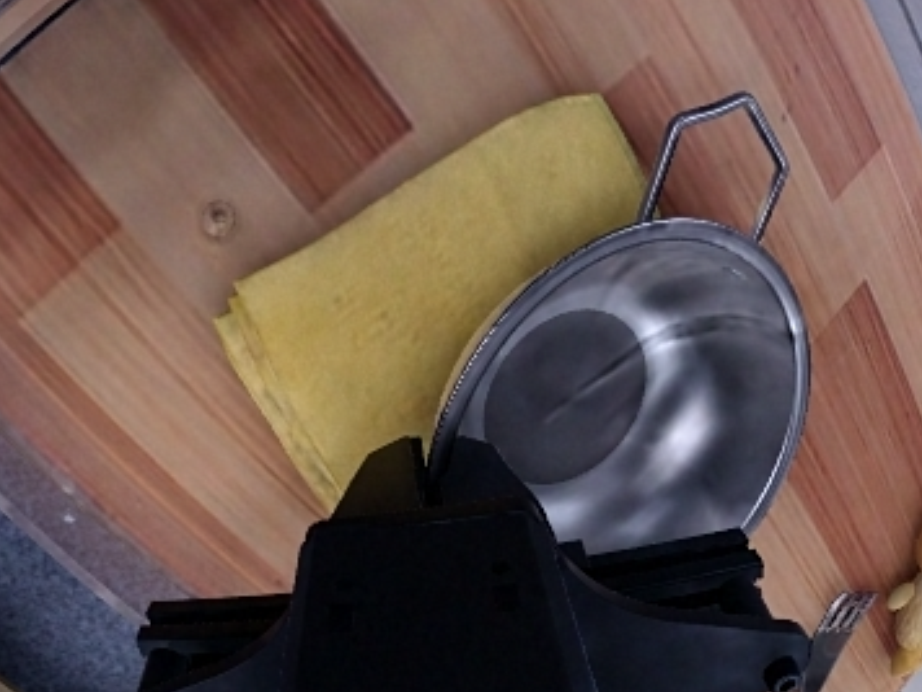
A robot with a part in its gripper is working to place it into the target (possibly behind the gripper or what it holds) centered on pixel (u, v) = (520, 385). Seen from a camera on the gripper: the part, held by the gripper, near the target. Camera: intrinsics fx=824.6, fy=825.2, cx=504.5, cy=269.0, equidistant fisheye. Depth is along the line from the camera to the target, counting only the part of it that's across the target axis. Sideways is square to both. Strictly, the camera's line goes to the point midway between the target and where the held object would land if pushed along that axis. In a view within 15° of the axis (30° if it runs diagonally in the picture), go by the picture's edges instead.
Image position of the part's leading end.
[567, 399]
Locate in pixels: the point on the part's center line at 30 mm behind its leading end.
[643, 456]
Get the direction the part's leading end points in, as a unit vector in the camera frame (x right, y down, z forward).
[-0.46, -0.27, 0.84]
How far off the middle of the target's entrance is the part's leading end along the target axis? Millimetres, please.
5.5 mm
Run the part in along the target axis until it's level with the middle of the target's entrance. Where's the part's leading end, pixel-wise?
[556, 392]
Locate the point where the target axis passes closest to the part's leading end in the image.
[531, 392]
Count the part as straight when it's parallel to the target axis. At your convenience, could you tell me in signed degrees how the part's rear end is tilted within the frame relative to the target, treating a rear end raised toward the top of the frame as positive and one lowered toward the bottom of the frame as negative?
-3.5°
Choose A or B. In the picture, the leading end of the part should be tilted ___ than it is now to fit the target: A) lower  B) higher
A
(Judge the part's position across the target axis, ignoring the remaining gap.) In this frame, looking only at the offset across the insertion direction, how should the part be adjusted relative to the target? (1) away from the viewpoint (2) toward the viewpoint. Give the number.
2
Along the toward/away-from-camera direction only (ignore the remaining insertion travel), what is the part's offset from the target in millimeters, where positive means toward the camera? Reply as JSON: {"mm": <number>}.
{"mm": -9.5}
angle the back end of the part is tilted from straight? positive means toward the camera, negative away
-6.3°
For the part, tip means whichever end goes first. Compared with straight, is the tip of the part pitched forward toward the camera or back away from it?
The tip is pitched forward toward the camera.
